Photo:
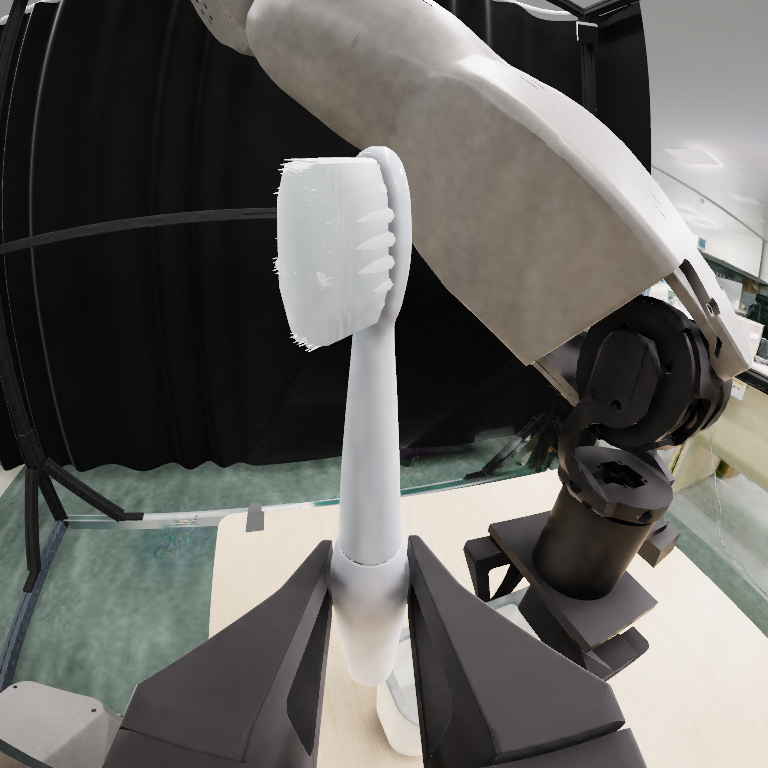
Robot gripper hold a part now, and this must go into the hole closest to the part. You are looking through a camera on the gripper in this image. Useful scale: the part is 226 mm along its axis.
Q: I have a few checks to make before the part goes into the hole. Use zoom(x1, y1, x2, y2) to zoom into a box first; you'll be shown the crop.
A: zoom(250, 458, 560, 768)
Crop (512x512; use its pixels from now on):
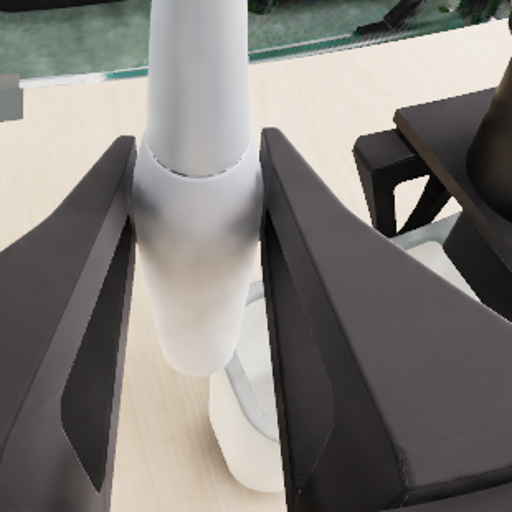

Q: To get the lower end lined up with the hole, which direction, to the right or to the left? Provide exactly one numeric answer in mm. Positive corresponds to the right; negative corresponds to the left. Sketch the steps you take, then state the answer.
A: Lower end at [198, 345], hole at [281, 361]
Gap along the axis ≈ 23.2 mm
Pushed straight in, it lands at [196, 369]
Its miss has a component of 82.2 px to the left
Scale that way ≈ 2.73 px/mm
Offset = 82.2 / 2.73 = 30.1 mm
So: +30.1

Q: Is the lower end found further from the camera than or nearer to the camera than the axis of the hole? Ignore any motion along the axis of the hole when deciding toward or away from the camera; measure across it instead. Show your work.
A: Lower end at [198, 345], hole at [281, 361]
Gap along the axis ≈ 23.2 mm
Pushed straight in, it lands at [196, 369]
Its miss has a component of 20.6 px nearer to the camera
Scale that way ≈ 2.28 px/mm
Offset = 20.6 / 2.28 = 9.0 mm
So: nearer

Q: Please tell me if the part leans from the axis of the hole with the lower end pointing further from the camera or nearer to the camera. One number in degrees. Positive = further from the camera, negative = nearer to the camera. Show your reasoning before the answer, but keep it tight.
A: If it were straight, the part would be seen about 25° from end-on
It's seen about 12° from end-on
Its upper end leans 25 - 12 = 13° nearer to the camera, so its lower end points further from the camera
So: +13

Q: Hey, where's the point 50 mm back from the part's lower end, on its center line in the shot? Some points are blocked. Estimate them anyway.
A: [197, 308]

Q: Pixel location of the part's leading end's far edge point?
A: [205, 314]

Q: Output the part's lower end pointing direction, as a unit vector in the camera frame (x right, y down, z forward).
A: [-0.03, 0.82, 0.57]

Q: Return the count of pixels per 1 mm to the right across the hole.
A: 2.7

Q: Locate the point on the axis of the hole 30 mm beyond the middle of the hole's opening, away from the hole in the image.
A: [292, 329]

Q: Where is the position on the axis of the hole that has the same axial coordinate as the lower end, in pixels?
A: [289, 337]

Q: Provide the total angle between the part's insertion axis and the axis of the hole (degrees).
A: 12°
